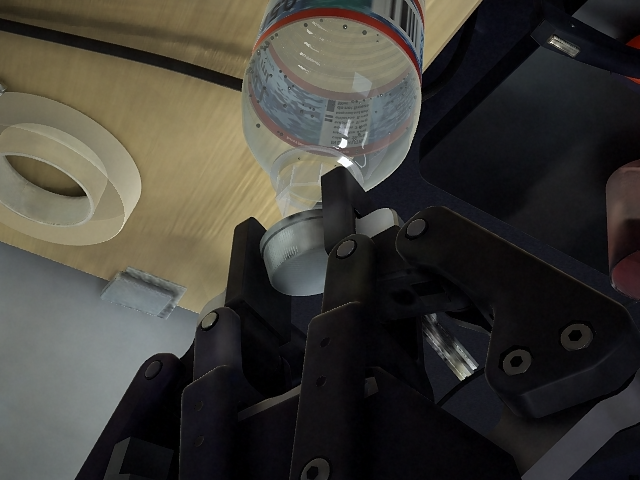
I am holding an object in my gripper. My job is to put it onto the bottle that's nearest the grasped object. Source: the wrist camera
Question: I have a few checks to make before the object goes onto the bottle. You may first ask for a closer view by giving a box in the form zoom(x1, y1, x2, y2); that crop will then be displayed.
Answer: zoom(200, 110, 370, 280)
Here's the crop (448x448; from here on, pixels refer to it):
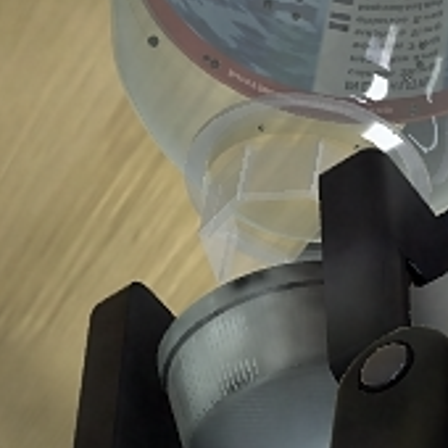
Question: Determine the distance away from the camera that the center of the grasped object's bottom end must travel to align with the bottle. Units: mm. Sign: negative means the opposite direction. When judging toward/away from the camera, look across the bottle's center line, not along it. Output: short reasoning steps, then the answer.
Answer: Leading end at (283, 337), bottle at (294, 254)
Gap along the axis ≈ 16.6 mm
Pushed straight on, it lands at (303, 227)
Its miss has a component of 28.7 px closer to the camera
Scale that way ≈ 5.54 px/mm
Offset = 28.7 / 5.54 = 5.2 mm
Answer: 5.2
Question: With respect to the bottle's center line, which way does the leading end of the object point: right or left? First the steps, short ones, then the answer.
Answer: Leading end at (283, 337)
10 mm back along its center line: (304, 412)
If it were straight, that would be at (270, 409)
The difference has a component of 34.8 px right
At about 9.25 px/mm, that's 34.8 / 9.25 = 3.8 mm
Its tail end leans asin(3.8 / 10) = 22° that way, so its leading end points left
Answer: Left
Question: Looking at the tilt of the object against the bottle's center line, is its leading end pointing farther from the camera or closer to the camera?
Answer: Closer
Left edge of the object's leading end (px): (156, 355)
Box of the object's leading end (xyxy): [157, 259, 407, 407]
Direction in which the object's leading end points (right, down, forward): [-0.24, -0.82, 0.52]
